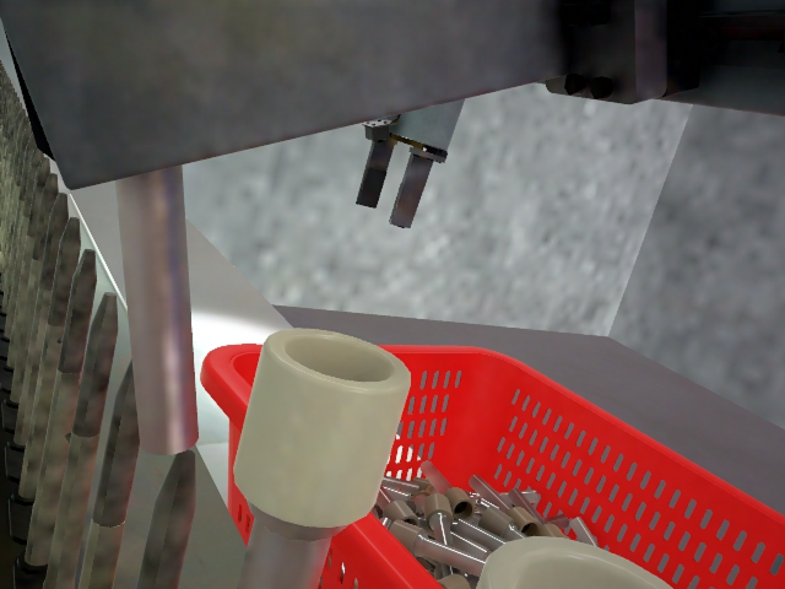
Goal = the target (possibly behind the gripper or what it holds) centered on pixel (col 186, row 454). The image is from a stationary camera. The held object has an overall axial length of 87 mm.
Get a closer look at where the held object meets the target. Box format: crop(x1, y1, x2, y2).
crop(80, 290, 260, 470)
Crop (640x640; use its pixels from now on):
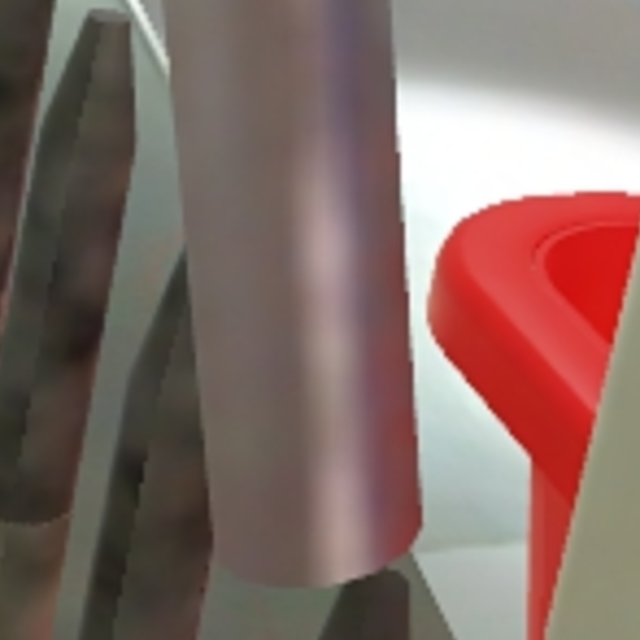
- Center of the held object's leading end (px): [318, 532]
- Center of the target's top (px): [377, 583]
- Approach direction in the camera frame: [-0.26, 0.94, 0.24]
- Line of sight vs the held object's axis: 59°
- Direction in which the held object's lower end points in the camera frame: [-0.04, 0.94, 0.34]
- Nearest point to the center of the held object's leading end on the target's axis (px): [386, 543]
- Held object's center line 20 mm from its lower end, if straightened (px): [382, 230]
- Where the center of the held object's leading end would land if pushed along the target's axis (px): [310, 572]

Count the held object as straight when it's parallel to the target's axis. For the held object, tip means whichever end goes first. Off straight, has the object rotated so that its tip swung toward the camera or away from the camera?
Away from the camera

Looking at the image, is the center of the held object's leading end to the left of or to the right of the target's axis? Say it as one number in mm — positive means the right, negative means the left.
-4.0

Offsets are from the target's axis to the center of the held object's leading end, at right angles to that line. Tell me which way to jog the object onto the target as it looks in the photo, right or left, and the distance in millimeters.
Right, 4.0 millimeters

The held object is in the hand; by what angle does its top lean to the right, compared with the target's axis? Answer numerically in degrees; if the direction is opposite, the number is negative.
-14

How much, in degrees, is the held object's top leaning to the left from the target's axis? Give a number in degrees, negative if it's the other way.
14
